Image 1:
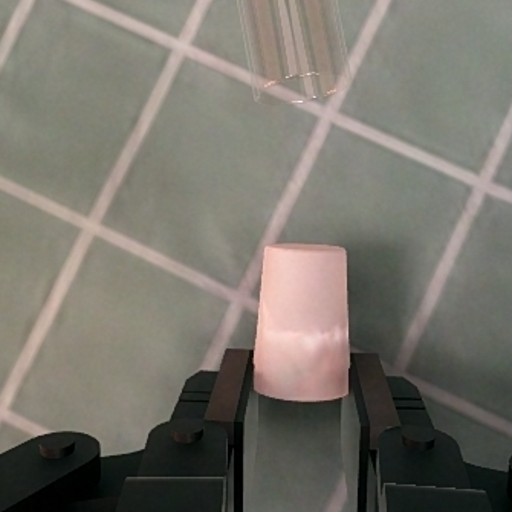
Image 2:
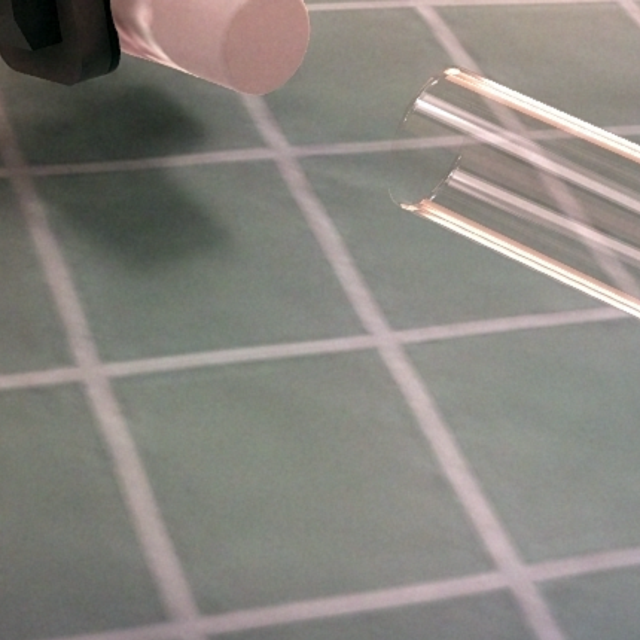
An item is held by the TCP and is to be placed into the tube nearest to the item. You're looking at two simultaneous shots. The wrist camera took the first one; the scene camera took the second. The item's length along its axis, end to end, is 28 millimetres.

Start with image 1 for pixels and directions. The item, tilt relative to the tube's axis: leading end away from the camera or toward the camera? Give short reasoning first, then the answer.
If it were straight, the item would be seen about 86° from end-on
It's seen about 94° from end-on
Its tail end leans 94 - 86 = 8° away from the camera, so its leading end points toward the camera
So: Toward
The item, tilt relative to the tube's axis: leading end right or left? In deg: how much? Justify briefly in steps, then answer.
Leading end at [305, 246]
20 mm back along its center line: [302, 347]
If it were straight, that would be at [323, 348]
The difference has a component of 21.5 px left
At about 5.14 px/mm, that's 21.5 / 5.14 = 4.2 mm
Its tail end leans asin(4.2 / 20) = 12° that way, so its leading end points right
So: Right, 12°
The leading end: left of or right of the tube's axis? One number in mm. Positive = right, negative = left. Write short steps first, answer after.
Leading end at [305, 246], tube at [303, 90]
Gap along the axis ≈ 30.6 mm
Pushed straight in, it lands at [278, 95]
Its miss has a component of 25.3 px left
Scale that way ≈ 5.03 px/mm
Offset = 25.3 / 5.03 = 5.0 mm
So: -5.0
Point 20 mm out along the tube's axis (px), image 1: [321, 188]
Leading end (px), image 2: [268, 41]
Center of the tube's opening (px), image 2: [431, 137]
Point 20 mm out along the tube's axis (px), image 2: [307, 81]
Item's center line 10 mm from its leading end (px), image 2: [221, 20]
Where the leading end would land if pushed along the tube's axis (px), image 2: [452, 124]
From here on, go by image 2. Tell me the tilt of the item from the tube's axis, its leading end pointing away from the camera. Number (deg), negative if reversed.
-14
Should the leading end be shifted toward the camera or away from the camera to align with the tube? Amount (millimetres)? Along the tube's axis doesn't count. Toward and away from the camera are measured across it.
Toward, 4.3 mm
